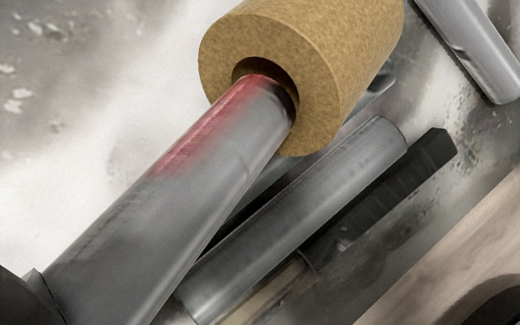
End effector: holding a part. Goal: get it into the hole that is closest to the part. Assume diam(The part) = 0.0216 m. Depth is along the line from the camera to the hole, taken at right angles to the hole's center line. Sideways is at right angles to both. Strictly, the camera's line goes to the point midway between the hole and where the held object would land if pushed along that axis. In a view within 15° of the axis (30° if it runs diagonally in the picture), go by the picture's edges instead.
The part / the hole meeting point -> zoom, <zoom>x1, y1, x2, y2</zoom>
<zoom>80, 30, 360, 310</zoom>
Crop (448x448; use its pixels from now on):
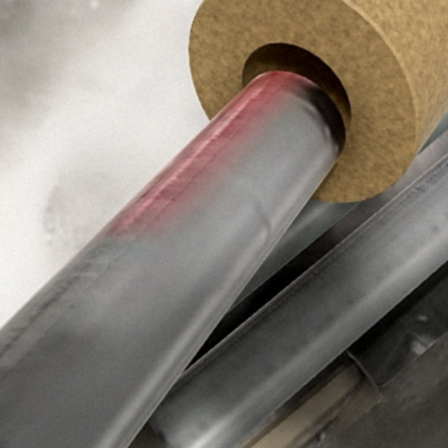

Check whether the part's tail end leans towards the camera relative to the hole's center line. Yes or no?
yes

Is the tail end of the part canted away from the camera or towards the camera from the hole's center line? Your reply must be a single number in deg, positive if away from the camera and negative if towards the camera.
-4

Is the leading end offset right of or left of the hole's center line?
right

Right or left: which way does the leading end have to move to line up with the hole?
left

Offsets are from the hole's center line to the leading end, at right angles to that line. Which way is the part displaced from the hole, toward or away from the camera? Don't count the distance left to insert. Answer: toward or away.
away
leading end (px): (292, 123)
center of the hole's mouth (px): (294, 100)
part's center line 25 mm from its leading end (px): (223, 203)
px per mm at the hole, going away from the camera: 3.9
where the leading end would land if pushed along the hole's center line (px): (297, 118)
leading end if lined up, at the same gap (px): (289, 105)
